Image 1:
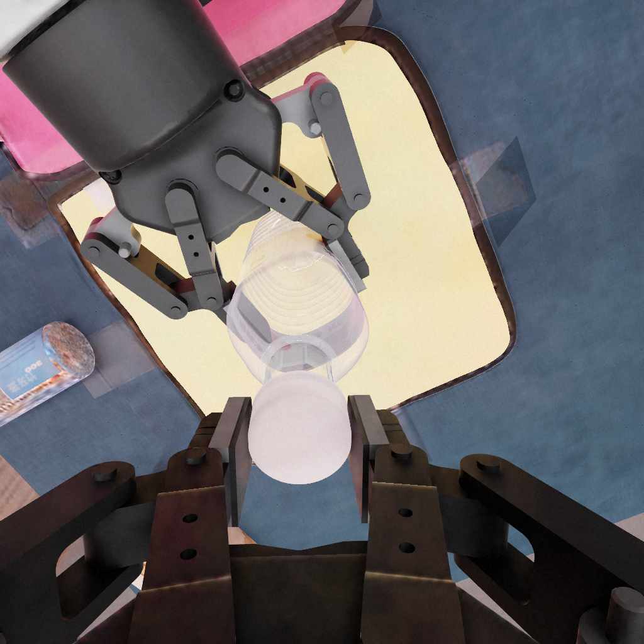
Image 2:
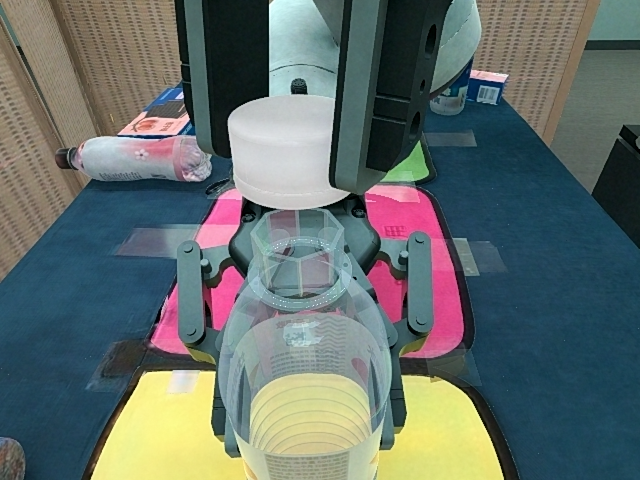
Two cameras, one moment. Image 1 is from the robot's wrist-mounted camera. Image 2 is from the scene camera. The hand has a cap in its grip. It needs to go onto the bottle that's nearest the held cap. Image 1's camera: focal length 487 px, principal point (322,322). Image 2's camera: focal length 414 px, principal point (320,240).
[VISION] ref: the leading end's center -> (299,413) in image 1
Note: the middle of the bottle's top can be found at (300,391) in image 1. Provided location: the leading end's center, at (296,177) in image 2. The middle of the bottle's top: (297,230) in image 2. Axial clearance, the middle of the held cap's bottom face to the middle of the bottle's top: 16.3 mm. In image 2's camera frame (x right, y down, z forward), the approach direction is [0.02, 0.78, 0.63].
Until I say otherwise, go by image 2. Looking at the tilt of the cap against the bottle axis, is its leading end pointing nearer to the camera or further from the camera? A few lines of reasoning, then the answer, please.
If it were straight, the cap would be seen about 60° from end-on
It's seen about 62° from end-on
Its back end leans 62 - 60 = 2° further from the camera, so its leading end points nearer to the camera
Answer: nearer
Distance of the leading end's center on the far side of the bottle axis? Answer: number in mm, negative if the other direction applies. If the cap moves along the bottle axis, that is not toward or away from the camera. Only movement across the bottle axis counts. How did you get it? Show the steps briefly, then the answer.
Image 2: leading end at (296,177), bottle at (297,230)
Image 1: leading end at (299,413), bottle at (300,391)
Let g be the gap along the axis, d the offset away from image 2's camera, and s the offset to the right in image 2
s ≈ 0.7 mm
In image 2 it looks 13.8 mm out along the axis: 0.8 g + 0.61 d = 13.8
In image 1 it looks 7.2 mm out along the axis: 0.52 g - 0.71 d - 0.48 s = 7.2
Solving: g = 16.3 mm, d = 1.3 mm
Answer: 1.3
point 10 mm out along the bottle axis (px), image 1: (300,406)
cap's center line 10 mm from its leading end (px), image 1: (299,430)
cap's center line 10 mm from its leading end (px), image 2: (295,141)
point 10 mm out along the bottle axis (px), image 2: (295,200)
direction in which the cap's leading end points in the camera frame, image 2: [0.00, 0.80, 0.59]
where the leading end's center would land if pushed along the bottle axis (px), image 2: (299,227)
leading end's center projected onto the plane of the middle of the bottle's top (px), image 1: (299,387)
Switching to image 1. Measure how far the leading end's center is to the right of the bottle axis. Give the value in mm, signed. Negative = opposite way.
-0.1
